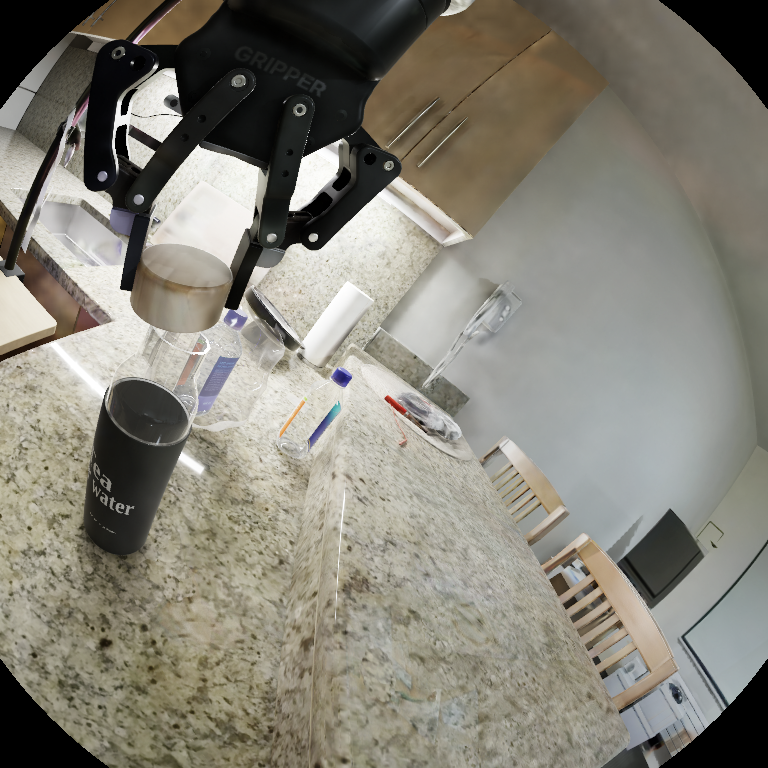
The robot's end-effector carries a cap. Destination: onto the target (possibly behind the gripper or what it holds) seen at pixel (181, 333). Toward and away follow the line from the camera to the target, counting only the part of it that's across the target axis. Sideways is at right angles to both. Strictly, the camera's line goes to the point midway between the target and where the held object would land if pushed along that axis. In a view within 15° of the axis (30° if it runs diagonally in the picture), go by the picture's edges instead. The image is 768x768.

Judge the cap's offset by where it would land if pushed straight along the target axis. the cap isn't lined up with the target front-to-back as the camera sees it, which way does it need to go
back, away from the camera
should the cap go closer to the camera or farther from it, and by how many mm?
farther from the camera, 35.6 mm
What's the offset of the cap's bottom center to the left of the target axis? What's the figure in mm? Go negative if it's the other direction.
+10.8
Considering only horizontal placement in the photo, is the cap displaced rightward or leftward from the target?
It's displaced leftward.
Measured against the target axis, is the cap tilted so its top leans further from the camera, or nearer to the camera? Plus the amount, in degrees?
nearer, 11 deg
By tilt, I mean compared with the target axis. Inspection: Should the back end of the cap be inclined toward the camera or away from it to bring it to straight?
The back end should be inclined 11° away from the camera.
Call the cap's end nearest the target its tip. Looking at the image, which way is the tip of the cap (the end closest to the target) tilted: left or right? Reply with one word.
right
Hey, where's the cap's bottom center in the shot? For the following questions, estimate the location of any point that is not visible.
(175, 304)
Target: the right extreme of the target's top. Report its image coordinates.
(210, 348)
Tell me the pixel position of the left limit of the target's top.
(153, 318)
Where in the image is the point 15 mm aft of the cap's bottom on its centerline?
(182, 278)
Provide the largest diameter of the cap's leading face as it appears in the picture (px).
92 px
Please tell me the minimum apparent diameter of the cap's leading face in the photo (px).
51 px
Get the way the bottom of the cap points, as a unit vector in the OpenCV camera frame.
[-0.52, 0.72, 0.46]
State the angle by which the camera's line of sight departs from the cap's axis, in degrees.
60 deg
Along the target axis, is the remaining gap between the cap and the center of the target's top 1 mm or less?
no
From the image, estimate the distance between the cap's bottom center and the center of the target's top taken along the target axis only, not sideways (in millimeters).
29.2 mm
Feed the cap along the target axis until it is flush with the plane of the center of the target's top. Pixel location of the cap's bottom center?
(154, 351)
